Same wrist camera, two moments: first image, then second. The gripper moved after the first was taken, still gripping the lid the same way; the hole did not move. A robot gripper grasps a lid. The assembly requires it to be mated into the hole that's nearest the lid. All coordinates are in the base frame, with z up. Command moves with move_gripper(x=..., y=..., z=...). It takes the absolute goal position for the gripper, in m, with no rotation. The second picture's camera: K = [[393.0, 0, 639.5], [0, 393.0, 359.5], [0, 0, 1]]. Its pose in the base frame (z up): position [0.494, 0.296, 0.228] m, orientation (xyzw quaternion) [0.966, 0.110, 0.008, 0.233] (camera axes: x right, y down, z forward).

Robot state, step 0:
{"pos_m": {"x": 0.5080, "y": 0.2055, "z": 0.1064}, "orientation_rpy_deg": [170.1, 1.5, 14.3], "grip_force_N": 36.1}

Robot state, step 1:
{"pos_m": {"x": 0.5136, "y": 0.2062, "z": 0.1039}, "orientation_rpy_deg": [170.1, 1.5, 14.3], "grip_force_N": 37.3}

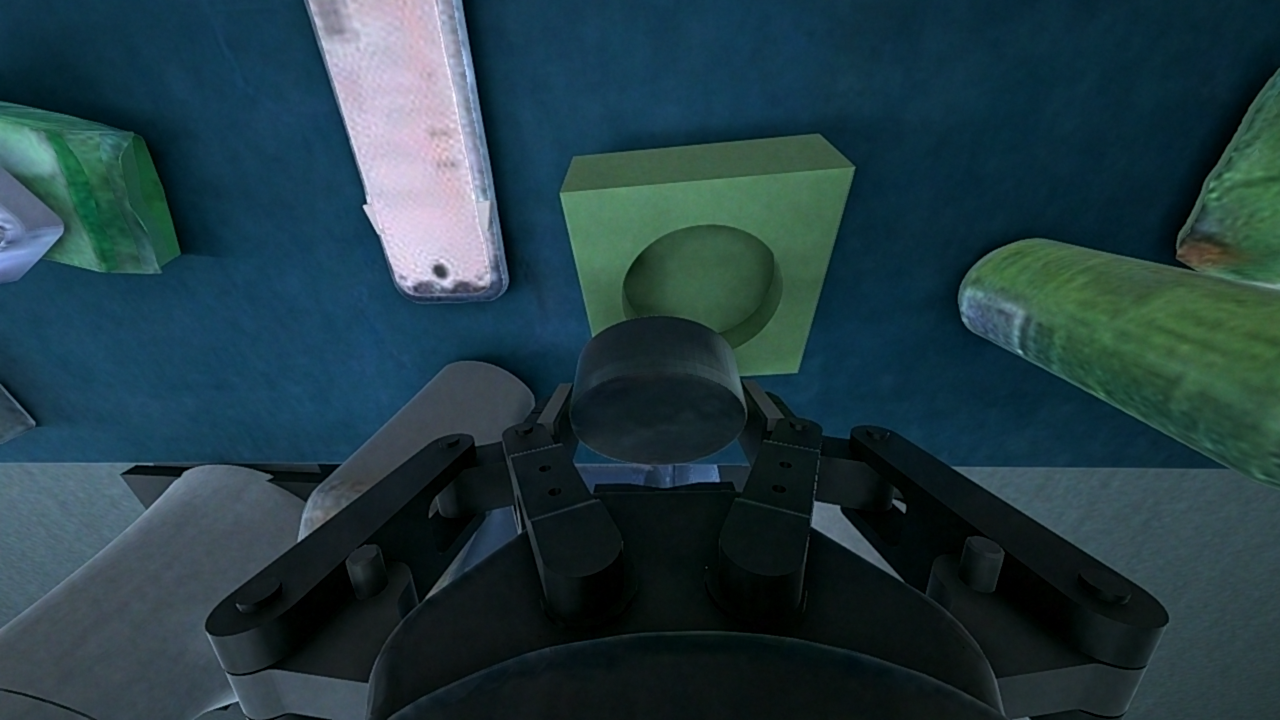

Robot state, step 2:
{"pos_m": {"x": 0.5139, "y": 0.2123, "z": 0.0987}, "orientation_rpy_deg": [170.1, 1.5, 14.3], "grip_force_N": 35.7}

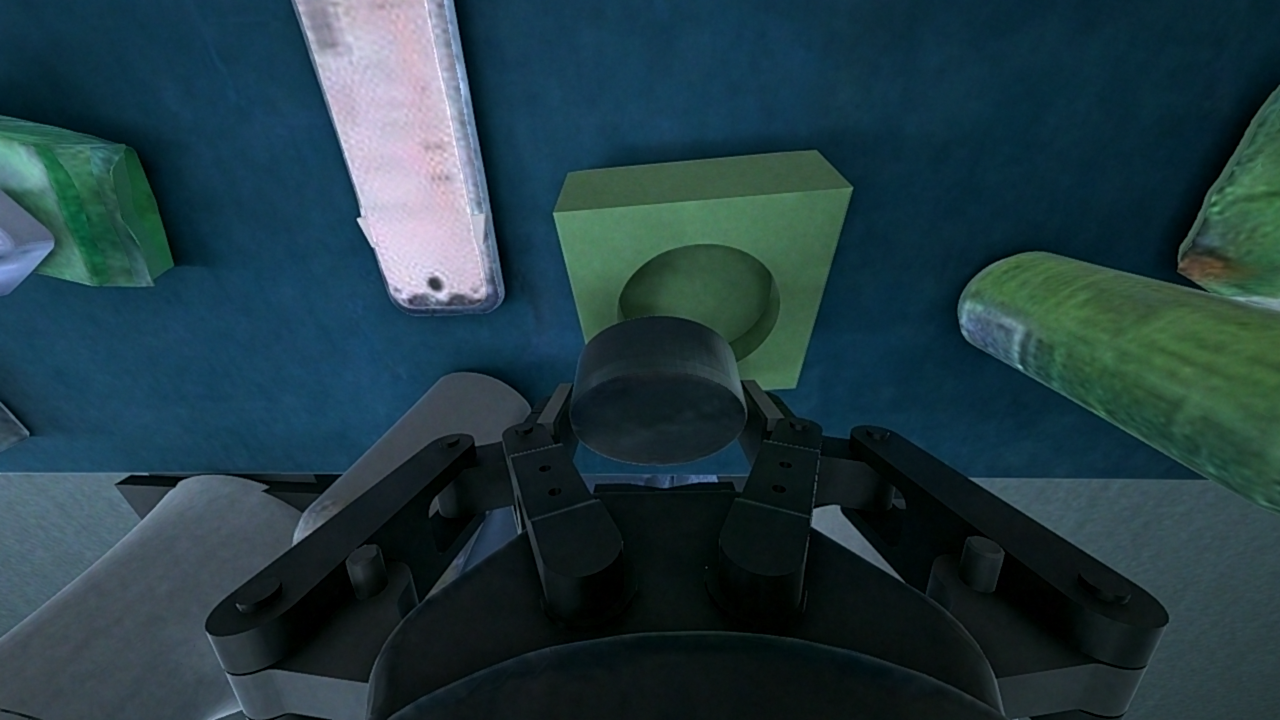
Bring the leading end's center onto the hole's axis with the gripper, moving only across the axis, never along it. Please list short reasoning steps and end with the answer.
Now at {"x": 0.5139, "y": 0.2123, "z": 0.0987}
Move by {"x": 0.0152, "y": 0.0121, "z": 0.0022}
x: 0.5139 + 0.0152 = 0.5291
y: 0.2123 + 0.0121 = 0.2244
z: 0.0987 + 0.0022 = 0.1009
Answer: move_gripper(x=0.5291, y=0.2244, z=0.1009)

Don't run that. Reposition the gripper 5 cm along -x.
move_gripper(x=0.4639, y=0.2123, z=0.0987)

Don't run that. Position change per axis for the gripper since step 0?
{"x": 0.0059, "y": 0.0068, "z": -0.0077}
